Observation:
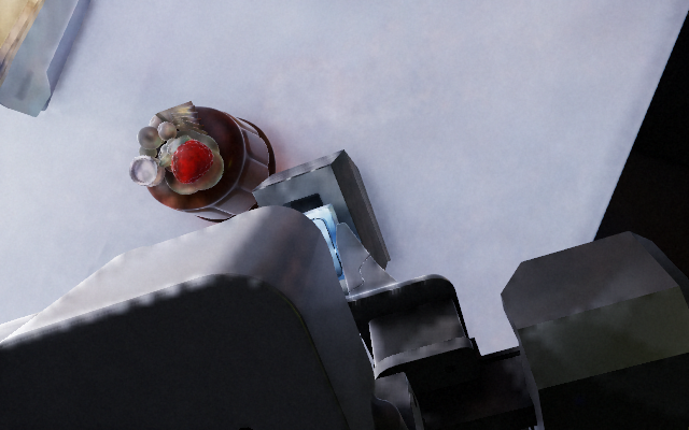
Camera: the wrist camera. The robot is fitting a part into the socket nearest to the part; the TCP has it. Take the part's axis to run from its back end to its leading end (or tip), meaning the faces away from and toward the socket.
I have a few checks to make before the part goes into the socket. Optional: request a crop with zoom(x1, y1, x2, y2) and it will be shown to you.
zoom(270, 190, 420, 340)
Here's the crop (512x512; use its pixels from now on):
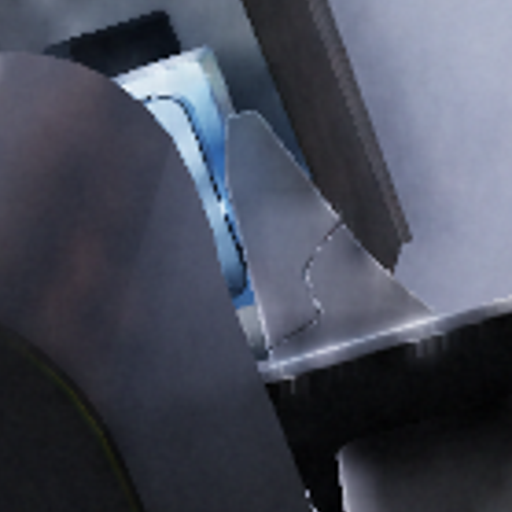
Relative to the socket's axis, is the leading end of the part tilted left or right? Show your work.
Leading end at (194, 178)
10 mm back along its center line: (182, 197)
If it were straight, that would be at (175, 211)
The difference has a component of 6.9 px right
At about 7.89 px/mm, that's 6.9 / 7.89 = 0.9 mm
Its back end leans asin(0.9 / 10) = 5° that way, so its leading end points left
Answer: left
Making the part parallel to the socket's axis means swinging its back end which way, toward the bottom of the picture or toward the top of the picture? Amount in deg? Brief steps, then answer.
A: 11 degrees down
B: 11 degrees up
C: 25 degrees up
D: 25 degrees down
Leading end at (194, 178)
10 mm back along its center line: (182, 197)
If it were straight, that would be at (175, 211)
The difference has a component of 13.8 px toward the top of the picture
At about 7.33 px/mm, that's 13.8 / 7.33 = 1.9 mm
Its back end leans asin(1.9 / 10) = 11° that way, so its leading end points toward the bottom of the picture
Answer: A
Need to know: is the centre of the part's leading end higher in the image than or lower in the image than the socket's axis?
lower
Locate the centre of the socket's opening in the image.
(150, 144)
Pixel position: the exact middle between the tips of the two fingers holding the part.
(172, 172)
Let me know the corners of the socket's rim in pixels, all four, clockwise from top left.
(40, 48), (164, 8), (260, 238), (138, 270)
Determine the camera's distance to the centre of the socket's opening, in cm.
21.0 cm
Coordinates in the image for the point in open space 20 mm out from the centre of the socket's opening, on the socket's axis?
(107, 208)
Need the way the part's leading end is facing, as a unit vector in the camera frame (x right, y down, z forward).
[0.11, -0.18, 0.98]
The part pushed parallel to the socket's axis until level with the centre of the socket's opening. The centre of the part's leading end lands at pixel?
(203, 163)
